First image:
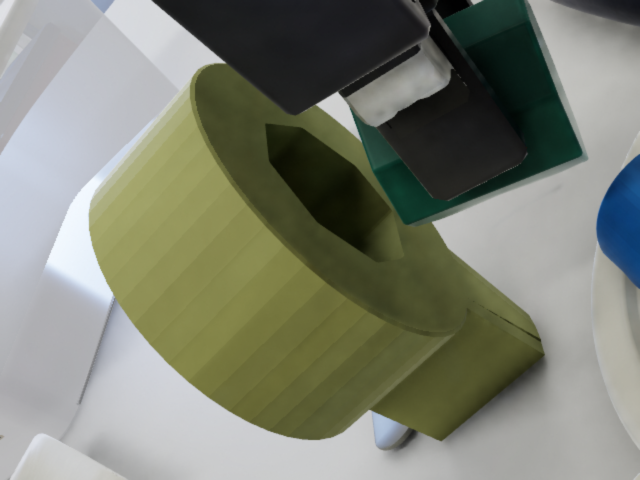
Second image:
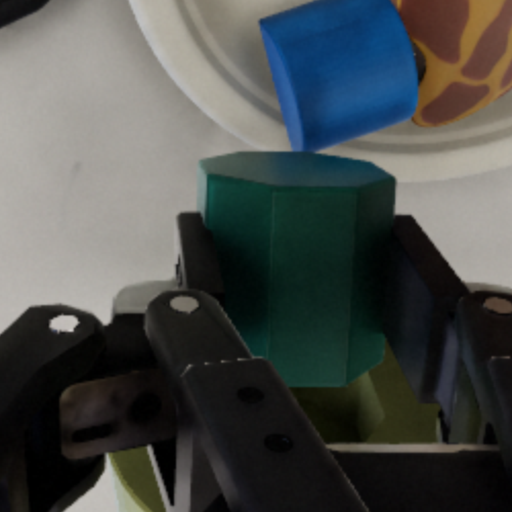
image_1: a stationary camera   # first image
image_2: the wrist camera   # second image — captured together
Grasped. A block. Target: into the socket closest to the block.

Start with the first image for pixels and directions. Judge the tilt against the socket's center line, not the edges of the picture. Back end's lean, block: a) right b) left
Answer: a
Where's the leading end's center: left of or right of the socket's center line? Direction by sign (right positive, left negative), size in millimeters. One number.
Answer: +0.5
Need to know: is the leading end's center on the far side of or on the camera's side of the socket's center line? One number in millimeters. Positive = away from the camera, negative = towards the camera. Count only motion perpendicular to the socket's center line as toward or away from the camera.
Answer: -0.2
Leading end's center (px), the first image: x=382, y=149
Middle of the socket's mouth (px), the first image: x=337, y=191
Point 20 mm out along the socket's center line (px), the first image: x=398, y=129
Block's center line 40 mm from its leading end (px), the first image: x=556, y=76
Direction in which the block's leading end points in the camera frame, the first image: [-0.89, 0.36, 0.28]
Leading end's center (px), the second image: x=284, y=348
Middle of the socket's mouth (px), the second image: x=282, y=395
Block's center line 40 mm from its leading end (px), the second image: x=294, y=166
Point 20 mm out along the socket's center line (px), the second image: x=283, y=331
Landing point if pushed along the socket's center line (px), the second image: x=284, y=394
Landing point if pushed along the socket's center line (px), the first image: x=339, y=193
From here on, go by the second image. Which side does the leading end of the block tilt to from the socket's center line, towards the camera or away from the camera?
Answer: Towards
